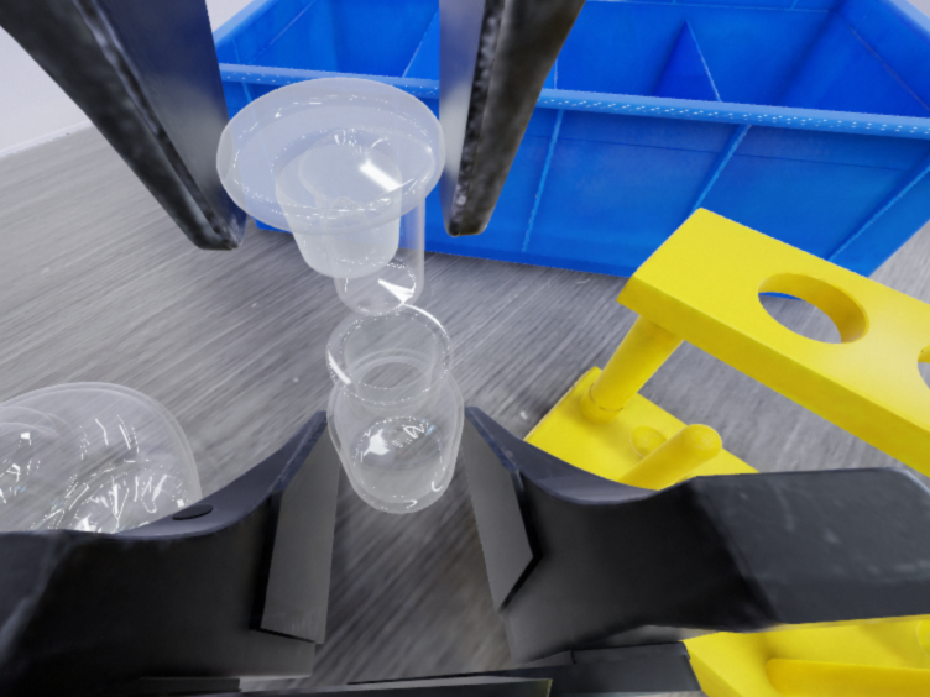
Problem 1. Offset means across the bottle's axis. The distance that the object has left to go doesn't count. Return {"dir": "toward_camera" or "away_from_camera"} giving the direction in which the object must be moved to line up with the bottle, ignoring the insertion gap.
{"dir": "toward_camera"}

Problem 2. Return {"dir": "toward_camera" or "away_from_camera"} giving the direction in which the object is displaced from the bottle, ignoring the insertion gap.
{"dir": "away_from_camera"}

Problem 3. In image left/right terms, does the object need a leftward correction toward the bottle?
No

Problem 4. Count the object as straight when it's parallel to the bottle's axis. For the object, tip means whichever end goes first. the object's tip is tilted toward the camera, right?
no

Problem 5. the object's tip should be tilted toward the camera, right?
yes
